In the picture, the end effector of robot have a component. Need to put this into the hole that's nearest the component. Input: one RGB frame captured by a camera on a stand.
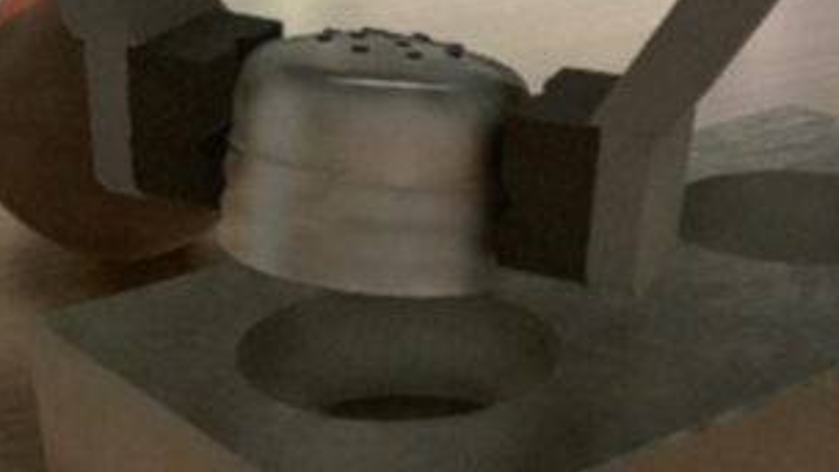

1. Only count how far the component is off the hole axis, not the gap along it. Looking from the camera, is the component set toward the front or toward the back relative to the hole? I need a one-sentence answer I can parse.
It is set toward the back.
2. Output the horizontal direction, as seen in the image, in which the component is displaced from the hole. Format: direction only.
left
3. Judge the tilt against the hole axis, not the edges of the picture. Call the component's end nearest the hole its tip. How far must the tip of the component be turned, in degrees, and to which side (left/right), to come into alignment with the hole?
7 degrees, right
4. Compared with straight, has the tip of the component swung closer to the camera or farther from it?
closer
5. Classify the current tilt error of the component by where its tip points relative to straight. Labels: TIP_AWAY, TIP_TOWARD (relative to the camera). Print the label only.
TIP_TOWARD
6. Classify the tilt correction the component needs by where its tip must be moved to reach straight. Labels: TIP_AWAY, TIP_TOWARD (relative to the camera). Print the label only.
TIP_AWAY
